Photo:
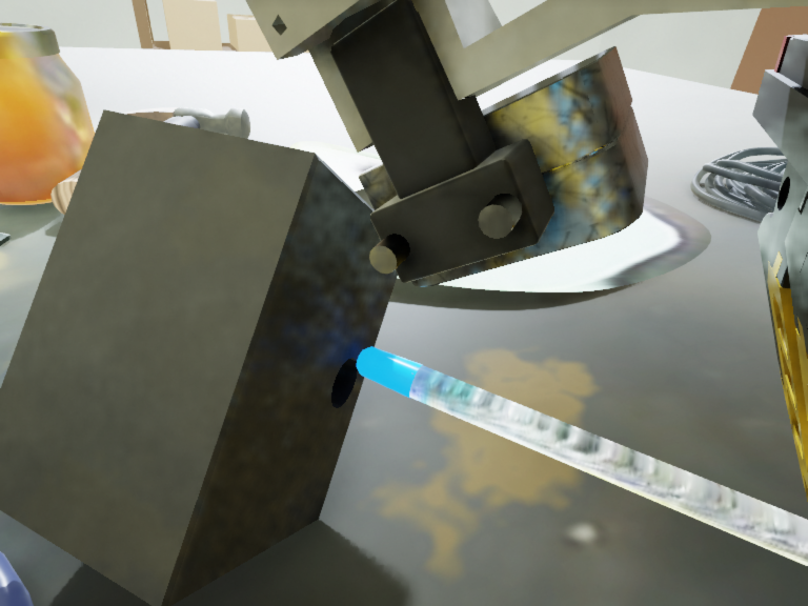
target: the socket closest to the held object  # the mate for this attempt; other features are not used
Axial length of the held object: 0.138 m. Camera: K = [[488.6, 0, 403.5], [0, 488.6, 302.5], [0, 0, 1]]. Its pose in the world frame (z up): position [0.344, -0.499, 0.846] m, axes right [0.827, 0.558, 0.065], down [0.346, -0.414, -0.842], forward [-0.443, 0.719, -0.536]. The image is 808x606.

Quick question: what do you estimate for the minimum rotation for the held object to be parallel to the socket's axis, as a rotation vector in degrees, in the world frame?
[1, -4, 0]

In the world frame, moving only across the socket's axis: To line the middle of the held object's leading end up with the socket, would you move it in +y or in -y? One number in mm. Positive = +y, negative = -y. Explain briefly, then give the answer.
Move down in the image ≈ 7.0 mm, along [0.12, -0.69, -0.71]
Move away from the camera ≈ 1.1 mm, along [-0.12, 0.70, -0.70]
y: 7.0 × -0.69 + 1.1 × 0.7 = -4.1 mm
Answer: -4.1

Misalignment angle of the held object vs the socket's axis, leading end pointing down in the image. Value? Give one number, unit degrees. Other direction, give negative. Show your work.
Leading end at (361, 358)
50 mm back along its center line: (563, 442)
If it were straight, that would be at (567, 430)
The difference has a component of 12.1 px down in the image
At about 4.71 px/mm, that's 12.1 / 4.71 = 2.6 mm
Its rear end leans asin(2.6 / 50) = 3° that way, so its leading end points up in the image
Answer: -3

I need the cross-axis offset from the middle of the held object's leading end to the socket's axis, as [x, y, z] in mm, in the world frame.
[0.7, -4.1, -5.7]

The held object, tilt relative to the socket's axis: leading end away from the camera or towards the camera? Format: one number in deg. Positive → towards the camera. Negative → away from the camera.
3

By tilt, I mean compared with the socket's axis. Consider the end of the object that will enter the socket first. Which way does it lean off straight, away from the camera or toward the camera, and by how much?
Toward the camera, 3°
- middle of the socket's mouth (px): (344, 383)
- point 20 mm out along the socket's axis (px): (419, 410)
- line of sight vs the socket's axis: 68°
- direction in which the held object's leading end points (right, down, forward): [-0.90, -0.33, 0.28]
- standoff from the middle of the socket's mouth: 2.2 mm
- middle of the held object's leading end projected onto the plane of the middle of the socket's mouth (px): (353, 355)
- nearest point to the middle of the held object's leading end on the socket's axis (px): (352, 386)
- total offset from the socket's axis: 7.0 mm
